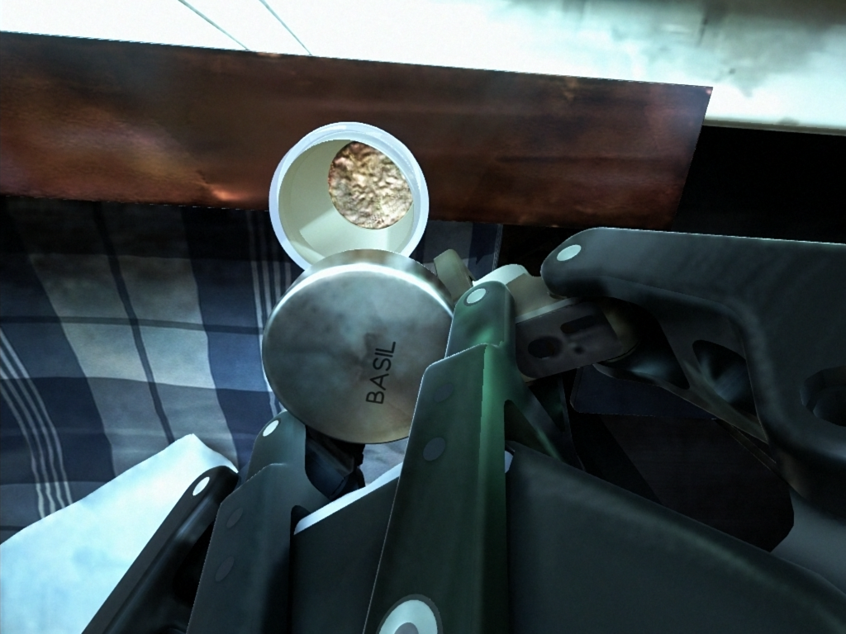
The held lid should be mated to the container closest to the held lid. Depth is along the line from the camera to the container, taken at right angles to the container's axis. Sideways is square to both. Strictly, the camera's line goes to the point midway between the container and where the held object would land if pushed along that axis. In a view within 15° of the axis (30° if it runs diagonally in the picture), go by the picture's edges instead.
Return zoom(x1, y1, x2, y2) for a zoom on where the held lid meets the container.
zoom(140, 70, 650, 580)
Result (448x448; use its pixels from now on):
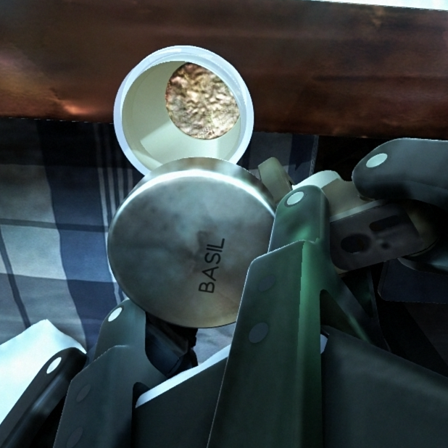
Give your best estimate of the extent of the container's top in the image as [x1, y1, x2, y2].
[114, 51, 248, 188]
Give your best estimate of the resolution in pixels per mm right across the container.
3.6
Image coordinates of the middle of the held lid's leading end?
(203, 234)
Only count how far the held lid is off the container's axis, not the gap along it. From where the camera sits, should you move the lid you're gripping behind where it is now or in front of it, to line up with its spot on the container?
In front
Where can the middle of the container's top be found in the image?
(181, 125)
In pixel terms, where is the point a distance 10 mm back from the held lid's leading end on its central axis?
(199, 251)
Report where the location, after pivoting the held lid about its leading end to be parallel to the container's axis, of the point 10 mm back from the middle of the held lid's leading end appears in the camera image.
(200, 251)
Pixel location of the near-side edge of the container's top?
(204, 57)
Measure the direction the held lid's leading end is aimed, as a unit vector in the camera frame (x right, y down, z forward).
[-0.03, -0.40, 0.92]
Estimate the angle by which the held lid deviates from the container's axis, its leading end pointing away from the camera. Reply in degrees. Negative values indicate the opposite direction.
0
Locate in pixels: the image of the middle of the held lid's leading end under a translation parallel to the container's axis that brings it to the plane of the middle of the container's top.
(207, 212)
